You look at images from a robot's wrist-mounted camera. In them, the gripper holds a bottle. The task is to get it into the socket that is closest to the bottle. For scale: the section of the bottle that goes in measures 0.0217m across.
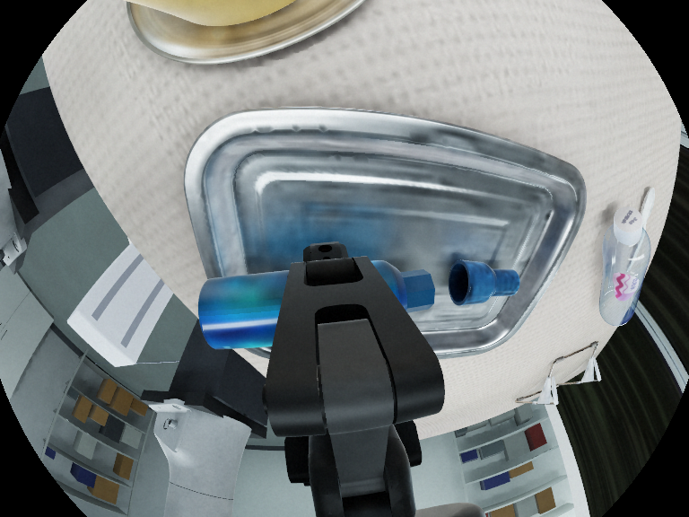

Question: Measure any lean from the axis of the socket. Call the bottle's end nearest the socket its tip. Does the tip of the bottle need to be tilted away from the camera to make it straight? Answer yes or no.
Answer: no
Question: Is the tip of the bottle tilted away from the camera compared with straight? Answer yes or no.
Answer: yes
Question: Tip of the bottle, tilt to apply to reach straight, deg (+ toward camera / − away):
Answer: 3°
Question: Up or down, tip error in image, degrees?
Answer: Up 9°
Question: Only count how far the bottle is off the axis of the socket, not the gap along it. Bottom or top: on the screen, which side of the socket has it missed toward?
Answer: bottom
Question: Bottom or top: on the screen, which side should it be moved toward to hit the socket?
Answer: top
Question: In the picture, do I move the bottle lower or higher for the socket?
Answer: Move it higher in the picture.
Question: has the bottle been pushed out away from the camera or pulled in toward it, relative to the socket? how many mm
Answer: pulled in toward the camera, 4.9 mm
